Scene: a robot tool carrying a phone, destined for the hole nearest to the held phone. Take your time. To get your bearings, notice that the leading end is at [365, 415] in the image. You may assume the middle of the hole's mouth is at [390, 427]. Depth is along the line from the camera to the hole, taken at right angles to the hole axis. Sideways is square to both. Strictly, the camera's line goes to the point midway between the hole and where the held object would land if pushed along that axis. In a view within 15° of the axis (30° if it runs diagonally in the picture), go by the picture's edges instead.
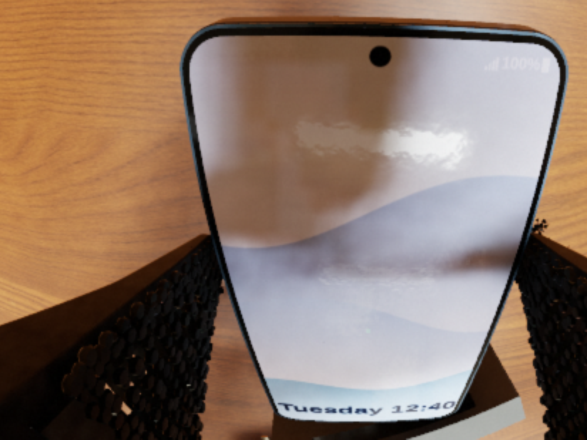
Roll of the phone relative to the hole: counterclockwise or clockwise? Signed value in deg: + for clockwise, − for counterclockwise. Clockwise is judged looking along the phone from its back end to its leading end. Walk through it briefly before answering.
Across its leading end, its midline runs from [287, 412] to [443, 410]
Matched to the hole, that would run from [287, 419] to [441, 403]
So it's rolled about 7° clockwise
So: 7
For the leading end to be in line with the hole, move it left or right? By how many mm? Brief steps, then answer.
Leading end at [365, 415], hole at [390, 427]
Gap along the axis ≈ 15.1 mm
Pushed straight in, it lands at [378, 430]
Its miss has a component of 11.3 px left
Scale that way ≈ 2.16 px/mm
Offset = 11.3 / 2.16 = 5.2 mm
So: 5.2 mm right
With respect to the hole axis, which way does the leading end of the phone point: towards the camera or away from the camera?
Away
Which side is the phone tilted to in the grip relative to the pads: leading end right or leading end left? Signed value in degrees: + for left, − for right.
0
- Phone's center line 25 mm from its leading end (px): [366, 392]
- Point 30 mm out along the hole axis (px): [366, 395]
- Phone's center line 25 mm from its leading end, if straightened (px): [342, 385]
